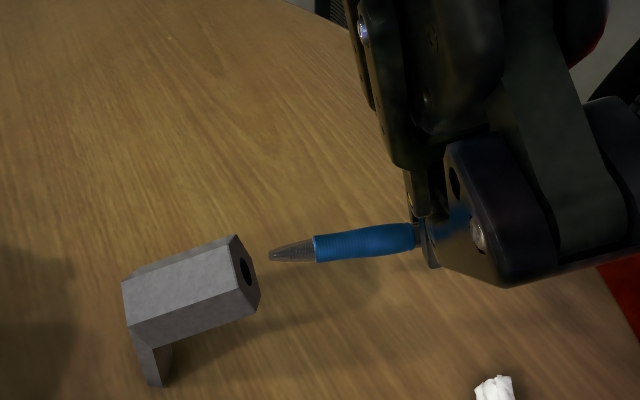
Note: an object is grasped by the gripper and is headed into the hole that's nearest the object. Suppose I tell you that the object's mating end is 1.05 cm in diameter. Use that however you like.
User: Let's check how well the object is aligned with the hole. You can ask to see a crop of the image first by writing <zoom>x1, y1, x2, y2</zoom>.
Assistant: <zoom>200, 130, 380, 310</zoom>
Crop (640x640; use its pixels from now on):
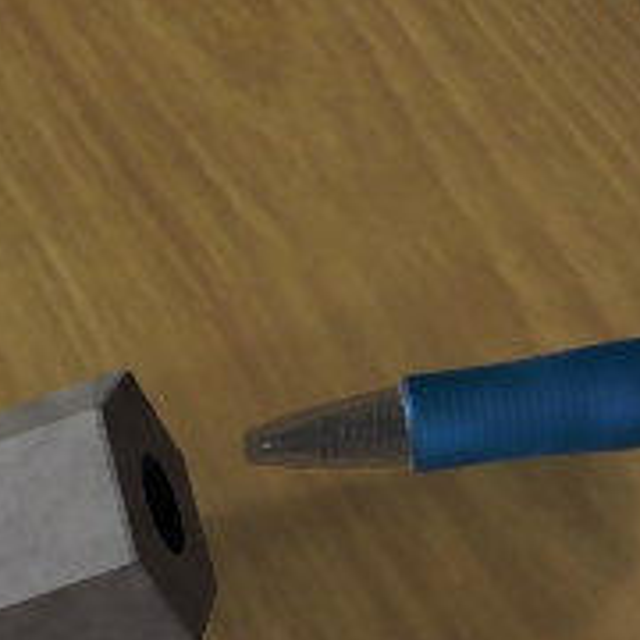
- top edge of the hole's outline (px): (146,452)
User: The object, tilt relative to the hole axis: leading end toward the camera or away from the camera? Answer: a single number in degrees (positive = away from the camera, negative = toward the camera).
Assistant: -10
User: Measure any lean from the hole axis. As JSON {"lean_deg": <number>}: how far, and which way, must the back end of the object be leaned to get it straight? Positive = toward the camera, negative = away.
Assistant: {"lean_deg": 10}
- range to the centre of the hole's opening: 16.5 cm
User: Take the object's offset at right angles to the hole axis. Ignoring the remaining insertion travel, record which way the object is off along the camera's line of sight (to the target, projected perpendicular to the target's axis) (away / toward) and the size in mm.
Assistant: Toward, 4.2 mm
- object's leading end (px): (243,447)
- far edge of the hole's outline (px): (175,498)
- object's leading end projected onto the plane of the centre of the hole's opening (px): (144,482)
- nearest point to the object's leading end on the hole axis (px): (259,469)
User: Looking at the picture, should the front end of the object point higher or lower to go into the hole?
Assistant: lower
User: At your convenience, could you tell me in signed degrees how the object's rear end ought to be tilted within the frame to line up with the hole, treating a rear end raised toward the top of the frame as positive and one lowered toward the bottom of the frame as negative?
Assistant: +12°
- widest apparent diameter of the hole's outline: 108 px
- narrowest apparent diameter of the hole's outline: 28 px
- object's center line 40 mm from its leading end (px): (625,397)
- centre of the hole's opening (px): (163,503)
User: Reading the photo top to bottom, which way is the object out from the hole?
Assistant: Toward the top
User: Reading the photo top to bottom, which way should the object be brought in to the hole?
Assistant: Toward the bottom
